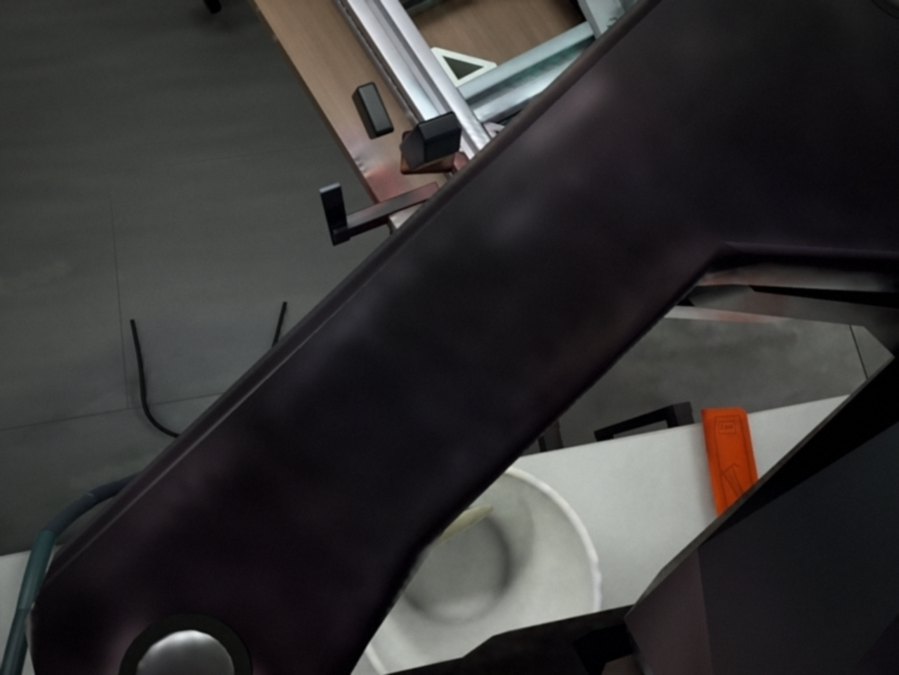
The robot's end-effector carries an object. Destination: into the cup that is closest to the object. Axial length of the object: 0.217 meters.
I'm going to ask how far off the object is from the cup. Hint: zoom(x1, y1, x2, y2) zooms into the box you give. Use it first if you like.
zoom(230, 115, 790, 675)
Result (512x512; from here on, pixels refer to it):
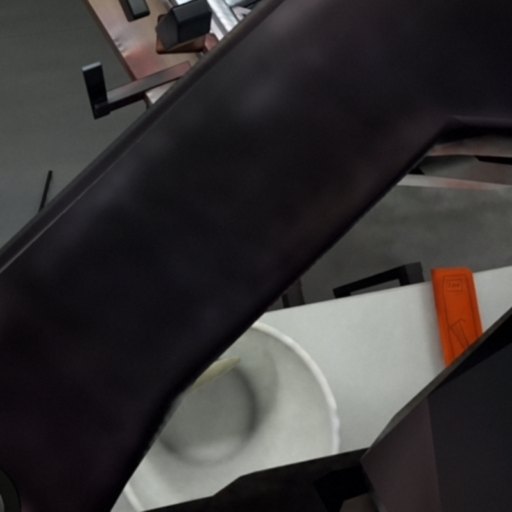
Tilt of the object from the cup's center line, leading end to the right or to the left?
Right
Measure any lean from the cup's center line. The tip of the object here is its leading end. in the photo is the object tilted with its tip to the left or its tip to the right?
right
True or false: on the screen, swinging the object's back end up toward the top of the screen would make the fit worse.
False
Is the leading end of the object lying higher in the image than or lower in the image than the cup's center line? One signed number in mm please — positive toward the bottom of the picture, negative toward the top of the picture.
-27.9
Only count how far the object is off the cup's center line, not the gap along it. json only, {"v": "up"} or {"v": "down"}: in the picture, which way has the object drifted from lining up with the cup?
{"v": "up"}
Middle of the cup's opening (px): x=228, y=433
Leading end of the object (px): x=237, y=359
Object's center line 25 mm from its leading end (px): x=220, y=371
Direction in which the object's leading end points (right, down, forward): [0.30, 0.06, 0.95]
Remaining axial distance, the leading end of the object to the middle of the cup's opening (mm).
Unclear when looking along the axis: about 0 to 26 mm. A look from the side would settle it.
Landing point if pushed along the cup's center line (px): x=236, y=359
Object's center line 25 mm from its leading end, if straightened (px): x=248, y=359
